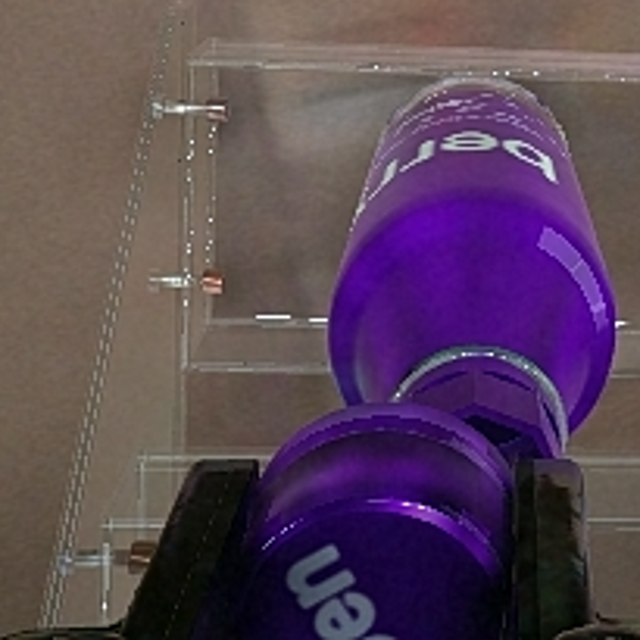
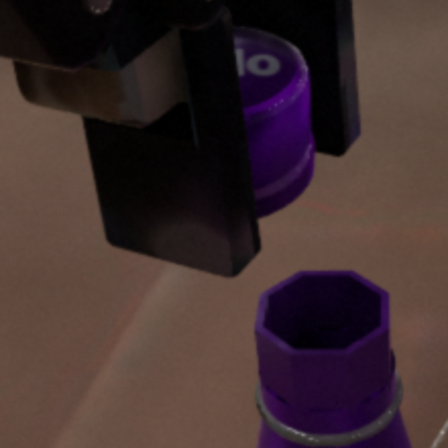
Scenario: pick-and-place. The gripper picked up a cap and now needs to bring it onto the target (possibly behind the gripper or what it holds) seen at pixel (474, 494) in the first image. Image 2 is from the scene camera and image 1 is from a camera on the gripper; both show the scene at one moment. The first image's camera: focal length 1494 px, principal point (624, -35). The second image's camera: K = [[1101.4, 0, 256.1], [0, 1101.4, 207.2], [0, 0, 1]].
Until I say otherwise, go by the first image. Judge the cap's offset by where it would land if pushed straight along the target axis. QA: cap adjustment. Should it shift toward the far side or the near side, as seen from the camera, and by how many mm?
Far side, 10.7 mm
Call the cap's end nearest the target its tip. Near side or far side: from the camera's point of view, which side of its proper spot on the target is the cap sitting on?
Near side
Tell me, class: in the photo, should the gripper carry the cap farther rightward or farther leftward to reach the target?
It should carry it farther rightward.
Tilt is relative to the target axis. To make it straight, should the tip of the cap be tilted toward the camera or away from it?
The tip should be tilted 5° away from the camera.
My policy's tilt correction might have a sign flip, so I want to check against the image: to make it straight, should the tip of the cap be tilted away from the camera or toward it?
The tip should be tilted away from the camera.
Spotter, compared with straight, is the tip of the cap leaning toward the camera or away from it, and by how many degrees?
Toward the camera, 5°
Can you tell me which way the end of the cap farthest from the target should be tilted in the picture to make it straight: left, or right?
Right
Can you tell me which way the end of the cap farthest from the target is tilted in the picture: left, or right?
Left
